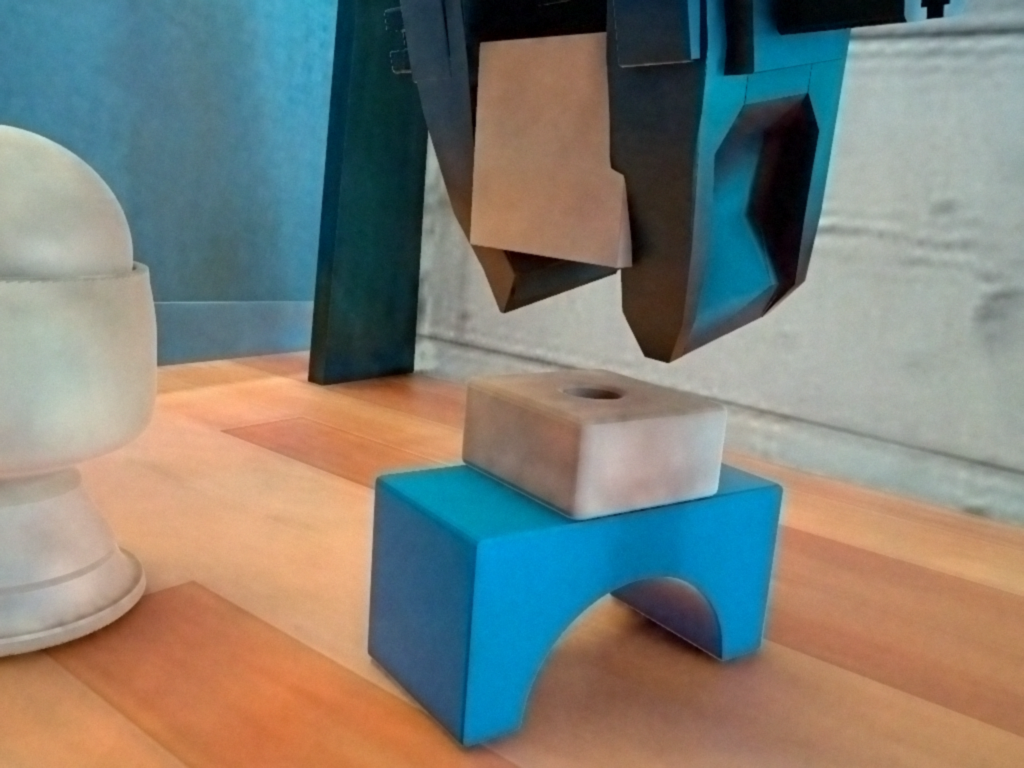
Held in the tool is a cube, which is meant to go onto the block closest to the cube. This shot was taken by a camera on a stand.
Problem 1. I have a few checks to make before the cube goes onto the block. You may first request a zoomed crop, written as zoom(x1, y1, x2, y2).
zoom(270, 120, 790, 640)
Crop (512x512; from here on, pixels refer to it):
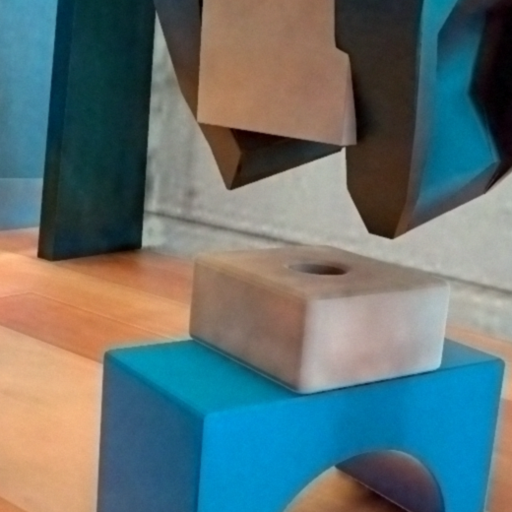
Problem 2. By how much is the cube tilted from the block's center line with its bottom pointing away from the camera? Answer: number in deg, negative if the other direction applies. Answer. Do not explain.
1
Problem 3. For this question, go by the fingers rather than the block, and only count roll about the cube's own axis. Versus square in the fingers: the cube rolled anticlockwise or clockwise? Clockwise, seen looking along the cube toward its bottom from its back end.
anticlockwise
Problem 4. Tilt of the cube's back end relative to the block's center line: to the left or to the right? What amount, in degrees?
left, 1 deg
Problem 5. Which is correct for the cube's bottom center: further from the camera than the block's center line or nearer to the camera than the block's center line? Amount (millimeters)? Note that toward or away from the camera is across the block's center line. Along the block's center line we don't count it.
nearer, 0.2 mm
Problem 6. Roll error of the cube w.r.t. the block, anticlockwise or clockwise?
anticlockwise
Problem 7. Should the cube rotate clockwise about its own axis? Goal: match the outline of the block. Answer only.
yes
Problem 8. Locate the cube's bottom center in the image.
(331, 131)
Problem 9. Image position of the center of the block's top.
(319, 266)
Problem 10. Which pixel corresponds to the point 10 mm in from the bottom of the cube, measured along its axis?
(337, 63)
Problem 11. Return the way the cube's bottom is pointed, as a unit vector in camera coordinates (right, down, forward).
[-0.06, 0.97, 0.23]
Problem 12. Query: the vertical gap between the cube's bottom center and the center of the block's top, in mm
20.9 mm
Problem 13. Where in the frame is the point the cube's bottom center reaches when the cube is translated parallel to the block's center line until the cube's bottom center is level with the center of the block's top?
(318, 266)
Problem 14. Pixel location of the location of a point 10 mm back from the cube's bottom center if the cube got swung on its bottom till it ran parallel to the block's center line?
(338, 63)
